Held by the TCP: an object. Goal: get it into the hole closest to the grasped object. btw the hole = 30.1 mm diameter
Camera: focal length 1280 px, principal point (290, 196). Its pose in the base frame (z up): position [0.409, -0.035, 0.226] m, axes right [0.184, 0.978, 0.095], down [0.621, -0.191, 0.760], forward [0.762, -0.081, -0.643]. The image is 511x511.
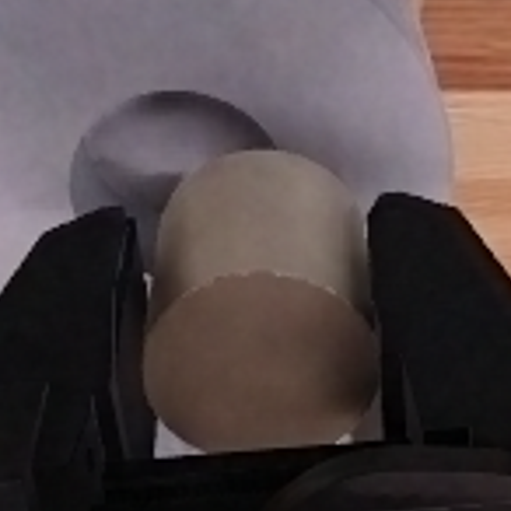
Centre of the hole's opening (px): (178, 189)
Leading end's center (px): (262, 239)
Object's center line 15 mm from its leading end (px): (261, 302)
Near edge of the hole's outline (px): (180, 90)
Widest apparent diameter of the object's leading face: 206 px
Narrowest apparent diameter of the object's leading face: 175 px
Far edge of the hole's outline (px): (175, 279)
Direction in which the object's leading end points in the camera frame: [-0.02, -0.49, 0.87]
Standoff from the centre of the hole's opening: 8.2 mm
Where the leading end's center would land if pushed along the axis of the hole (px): (261, 208)
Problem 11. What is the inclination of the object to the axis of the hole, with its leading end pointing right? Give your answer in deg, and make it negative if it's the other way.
+1
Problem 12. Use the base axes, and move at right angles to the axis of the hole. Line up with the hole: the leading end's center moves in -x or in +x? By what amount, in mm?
5.2 mm -x
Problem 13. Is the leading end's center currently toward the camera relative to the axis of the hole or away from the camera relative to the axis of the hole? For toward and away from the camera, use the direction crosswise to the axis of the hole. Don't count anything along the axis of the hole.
Away
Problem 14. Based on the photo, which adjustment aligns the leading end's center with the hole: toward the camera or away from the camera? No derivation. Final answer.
Toward
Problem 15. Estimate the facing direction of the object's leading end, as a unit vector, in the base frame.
[0.36, 0.01, -0.93]
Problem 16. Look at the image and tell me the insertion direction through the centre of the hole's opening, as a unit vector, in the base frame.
[0.34, 0.00, -0.94]
